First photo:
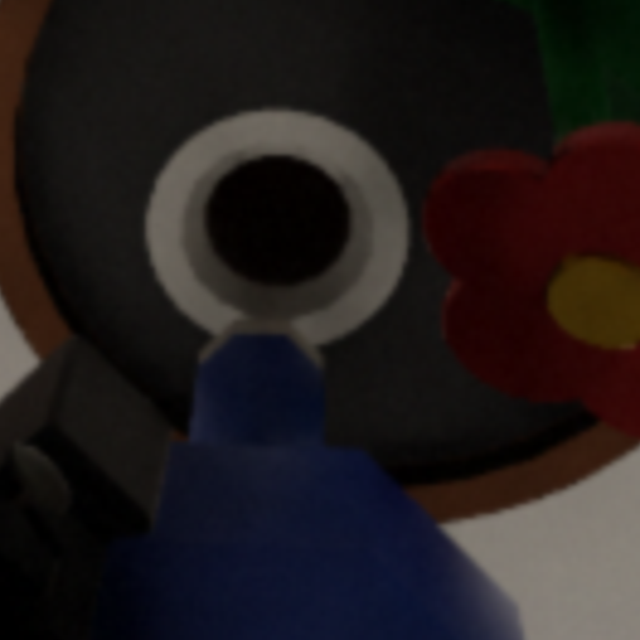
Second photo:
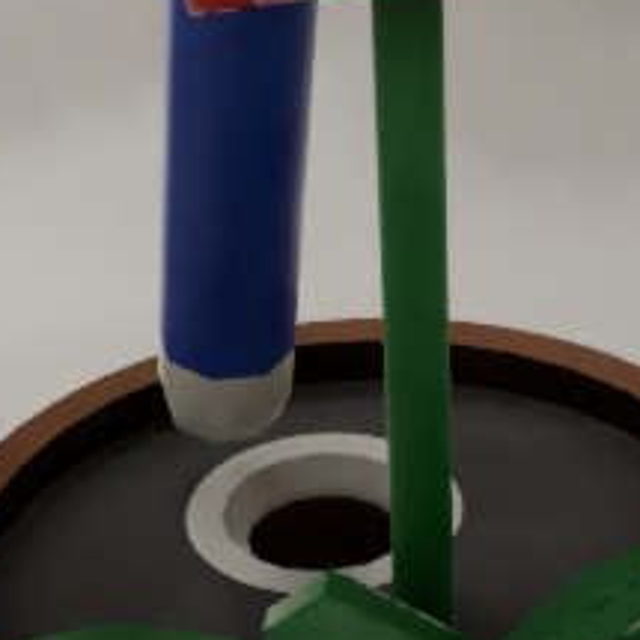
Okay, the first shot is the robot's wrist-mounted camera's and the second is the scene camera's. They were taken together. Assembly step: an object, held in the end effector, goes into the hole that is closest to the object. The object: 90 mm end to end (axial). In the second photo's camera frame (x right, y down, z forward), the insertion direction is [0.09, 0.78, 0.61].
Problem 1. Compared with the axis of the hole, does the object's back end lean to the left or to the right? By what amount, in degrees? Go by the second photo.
right, 6°
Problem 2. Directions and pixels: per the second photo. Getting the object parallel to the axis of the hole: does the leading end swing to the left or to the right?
right
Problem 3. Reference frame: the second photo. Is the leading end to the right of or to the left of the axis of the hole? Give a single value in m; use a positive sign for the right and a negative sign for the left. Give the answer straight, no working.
-0.0074
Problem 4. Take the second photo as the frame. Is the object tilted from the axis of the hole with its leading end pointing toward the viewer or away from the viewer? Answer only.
away
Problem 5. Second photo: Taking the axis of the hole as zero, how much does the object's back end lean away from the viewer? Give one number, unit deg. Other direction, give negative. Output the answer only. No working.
-6
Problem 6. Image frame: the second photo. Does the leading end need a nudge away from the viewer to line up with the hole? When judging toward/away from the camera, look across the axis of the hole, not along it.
no
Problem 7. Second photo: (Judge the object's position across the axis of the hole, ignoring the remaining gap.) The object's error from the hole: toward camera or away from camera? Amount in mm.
Away from camera, 6.3 mm.
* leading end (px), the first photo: [260, 366]
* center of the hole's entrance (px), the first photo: [276, 232]
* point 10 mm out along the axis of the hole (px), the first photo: [272, 280]
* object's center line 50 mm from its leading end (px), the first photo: [248, 595]
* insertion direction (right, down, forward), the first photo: [0.15, -0.36, 0.92]
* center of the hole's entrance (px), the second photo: [323, 510]
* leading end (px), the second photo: [223, 409]
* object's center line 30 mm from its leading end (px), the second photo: [237, 80]
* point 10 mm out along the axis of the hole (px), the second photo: [317, 404]
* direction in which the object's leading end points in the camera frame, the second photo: [-0.01, 0.72, 0.69]
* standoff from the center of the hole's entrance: 0.0062 m
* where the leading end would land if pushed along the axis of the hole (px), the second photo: [228, 472]
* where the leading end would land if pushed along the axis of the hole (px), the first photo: [263, 335]
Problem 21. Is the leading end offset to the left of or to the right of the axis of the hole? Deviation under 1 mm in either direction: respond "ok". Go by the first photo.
ok
